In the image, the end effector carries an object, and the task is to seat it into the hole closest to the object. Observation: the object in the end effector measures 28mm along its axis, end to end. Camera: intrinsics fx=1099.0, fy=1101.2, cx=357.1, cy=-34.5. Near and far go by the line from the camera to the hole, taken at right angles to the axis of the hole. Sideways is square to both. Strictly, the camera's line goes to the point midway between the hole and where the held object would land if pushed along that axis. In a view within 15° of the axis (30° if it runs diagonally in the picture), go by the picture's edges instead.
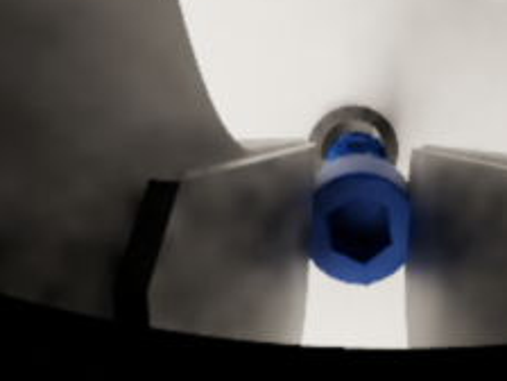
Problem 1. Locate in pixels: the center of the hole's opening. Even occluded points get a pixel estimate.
(352, 151)
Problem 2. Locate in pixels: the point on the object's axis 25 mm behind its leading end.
(359, 220)
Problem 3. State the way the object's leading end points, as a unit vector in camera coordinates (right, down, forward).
[-0.01, -0.09, 1.00]
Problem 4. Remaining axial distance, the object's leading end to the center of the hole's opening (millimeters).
3.1 mm
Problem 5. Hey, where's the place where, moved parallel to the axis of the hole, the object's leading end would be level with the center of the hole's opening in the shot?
(354, 155)
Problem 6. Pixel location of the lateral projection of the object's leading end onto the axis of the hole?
(355, 157)
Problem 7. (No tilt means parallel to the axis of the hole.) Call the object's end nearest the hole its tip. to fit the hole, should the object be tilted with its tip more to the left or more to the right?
left
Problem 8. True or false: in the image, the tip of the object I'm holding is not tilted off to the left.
True
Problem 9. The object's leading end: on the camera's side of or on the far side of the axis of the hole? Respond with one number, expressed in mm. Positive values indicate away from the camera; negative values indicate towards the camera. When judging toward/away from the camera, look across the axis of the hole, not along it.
0.5
